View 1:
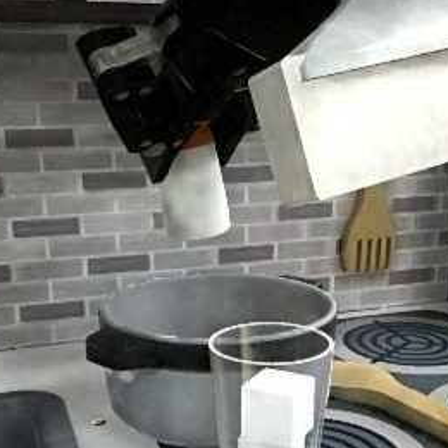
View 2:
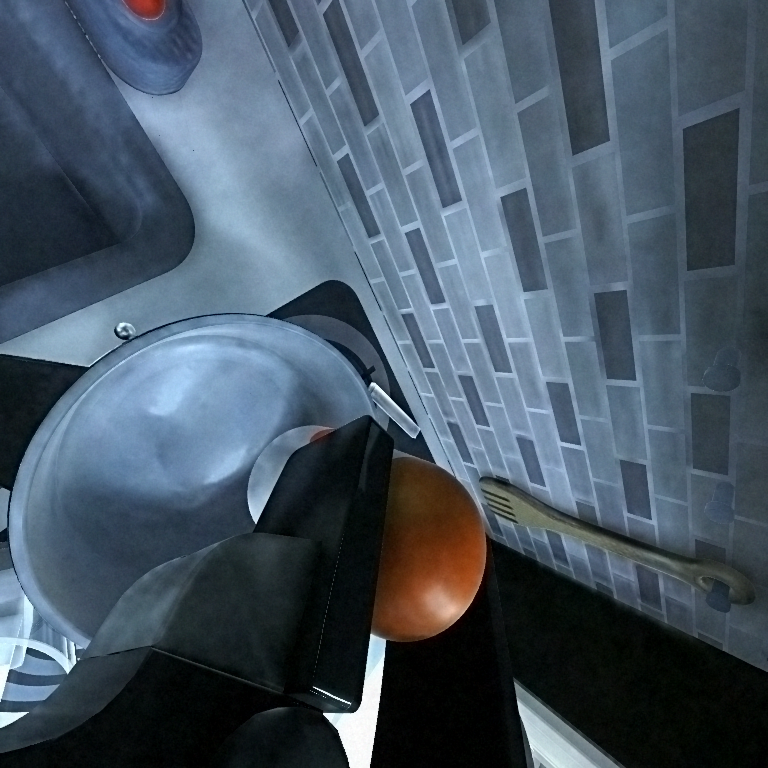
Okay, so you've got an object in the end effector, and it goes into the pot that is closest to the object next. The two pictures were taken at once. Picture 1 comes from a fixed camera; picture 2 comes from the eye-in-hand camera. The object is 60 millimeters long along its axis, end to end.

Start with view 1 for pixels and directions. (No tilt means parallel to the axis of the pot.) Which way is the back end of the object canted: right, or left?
It's canted left.
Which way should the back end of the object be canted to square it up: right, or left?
It should be canted right.
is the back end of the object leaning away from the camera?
no
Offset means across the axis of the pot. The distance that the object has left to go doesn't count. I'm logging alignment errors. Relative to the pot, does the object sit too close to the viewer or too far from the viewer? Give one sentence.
It sits too far from the viewer.
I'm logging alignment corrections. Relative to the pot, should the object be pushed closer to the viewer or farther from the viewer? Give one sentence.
It should be pushed closer to the viewer.
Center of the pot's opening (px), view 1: (218, 301)
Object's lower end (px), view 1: (198, 231)
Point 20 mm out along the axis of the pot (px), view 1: (218, 264)
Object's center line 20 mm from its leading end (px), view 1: (192, 194)
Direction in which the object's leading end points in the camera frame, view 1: [0.12, 0.93, 0.35]
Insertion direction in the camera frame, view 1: [0.00, 0.96, 0.28]
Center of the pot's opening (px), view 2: (254, 484)
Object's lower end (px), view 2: (307, 483)
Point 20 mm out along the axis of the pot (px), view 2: (275, 503)
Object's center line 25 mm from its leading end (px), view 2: (347, 507)
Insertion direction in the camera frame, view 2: [-0.64, -0.08, 0.77]
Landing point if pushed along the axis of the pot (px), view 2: (261, 453)
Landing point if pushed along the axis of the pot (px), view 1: (199, 298)
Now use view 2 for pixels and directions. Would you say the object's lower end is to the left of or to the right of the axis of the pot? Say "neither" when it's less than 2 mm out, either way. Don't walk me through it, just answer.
Right
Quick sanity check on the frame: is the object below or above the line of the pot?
Above
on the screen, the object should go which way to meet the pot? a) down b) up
a
